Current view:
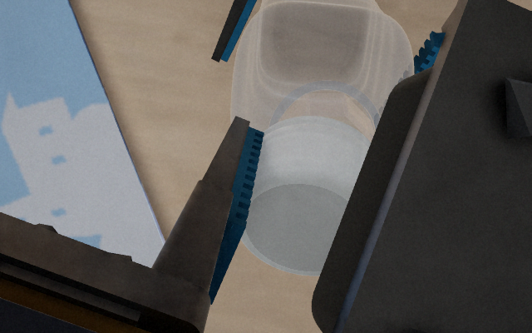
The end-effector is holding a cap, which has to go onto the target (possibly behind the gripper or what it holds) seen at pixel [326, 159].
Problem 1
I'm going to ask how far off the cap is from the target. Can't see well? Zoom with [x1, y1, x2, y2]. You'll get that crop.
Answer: [200, 30, 420, 250]
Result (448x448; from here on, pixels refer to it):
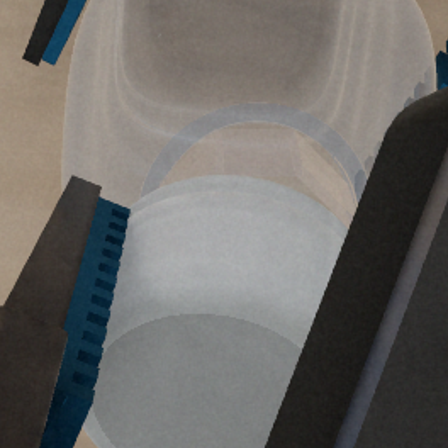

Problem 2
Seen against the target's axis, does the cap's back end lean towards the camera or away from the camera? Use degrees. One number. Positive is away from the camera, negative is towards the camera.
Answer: 17

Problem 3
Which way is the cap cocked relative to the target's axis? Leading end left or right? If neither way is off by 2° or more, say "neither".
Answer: Right

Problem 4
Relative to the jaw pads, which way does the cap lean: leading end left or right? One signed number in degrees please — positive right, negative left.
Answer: 0

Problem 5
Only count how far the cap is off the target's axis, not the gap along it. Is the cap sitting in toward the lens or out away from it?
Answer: in

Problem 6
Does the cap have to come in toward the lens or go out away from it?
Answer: out

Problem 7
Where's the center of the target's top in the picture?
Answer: (257, 263)

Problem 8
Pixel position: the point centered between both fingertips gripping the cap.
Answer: (227, 314)

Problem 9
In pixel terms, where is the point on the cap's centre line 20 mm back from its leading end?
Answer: (214, 396)

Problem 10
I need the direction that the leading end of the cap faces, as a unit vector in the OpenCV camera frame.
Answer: [0.17, -0.62, 0.76]

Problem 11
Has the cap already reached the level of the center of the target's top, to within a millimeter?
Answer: No

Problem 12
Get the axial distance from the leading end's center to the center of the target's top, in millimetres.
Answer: 10.5 mm

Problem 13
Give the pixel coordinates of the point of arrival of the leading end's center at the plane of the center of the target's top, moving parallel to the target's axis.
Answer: (233, 248)
